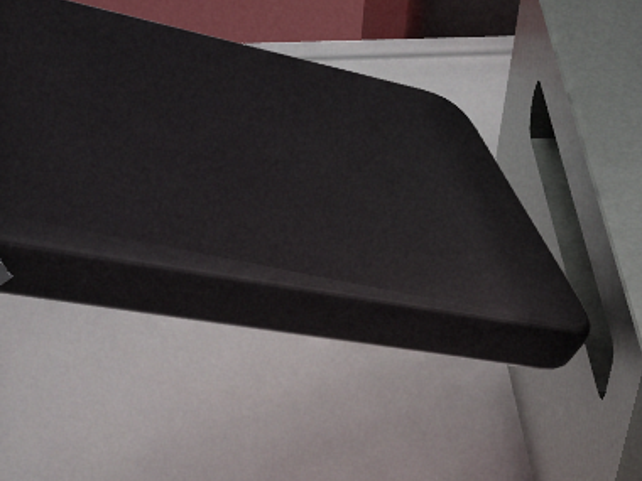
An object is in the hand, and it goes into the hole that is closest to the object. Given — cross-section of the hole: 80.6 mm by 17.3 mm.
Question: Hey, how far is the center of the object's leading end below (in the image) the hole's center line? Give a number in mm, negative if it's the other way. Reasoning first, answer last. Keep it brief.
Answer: Leading end at (516, 229), hole at (567, 231)
Gap along the axis ≈ 10.8 mm
Pushed straight in, it lands at (567, 227)
Its miss has a component of 3.8 px toward the top of the picture
Scale that way ≈ 4.8 px/mm
Offset = 3.8 / 4.8 = 0.8 mm
=> -0.8
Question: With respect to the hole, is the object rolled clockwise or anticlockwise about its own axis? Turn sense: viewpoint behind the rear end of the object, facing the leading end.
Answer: Anticlockwise
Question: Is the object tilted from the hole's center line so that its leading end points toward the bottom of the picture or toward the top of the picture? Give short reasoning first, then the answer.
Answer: Leading end at (516, 229)
50 mm back along its center line: (328, 192)
If it were straight, that would be at (276, 240)
The difference has a component of 44.4 px toward the top of the picture
At about 5.07 px/mm, that's 44.4 / 5.07 = 8.8 mm
Its rear end leans asin(8.8 / 50) = 10° that way, so its leading end points toward the bottom of the picture
=> Down
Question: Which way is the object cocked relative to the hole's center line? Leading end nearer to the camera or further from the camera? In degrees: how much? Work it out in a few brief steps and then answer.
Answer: If it were straight, the object would be seen about 78° from end-on
It's seen about 47° from end-on
Its rear end leans 78 - 47 = 31° nearer to the camera, so its leading end points further from the camera
=> Further, 31 degrees
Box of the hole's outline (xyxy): [527, 71, 615, 408]
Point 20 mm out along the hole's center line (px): (473, 235)
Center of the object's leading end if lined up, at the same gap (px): (517, 233)
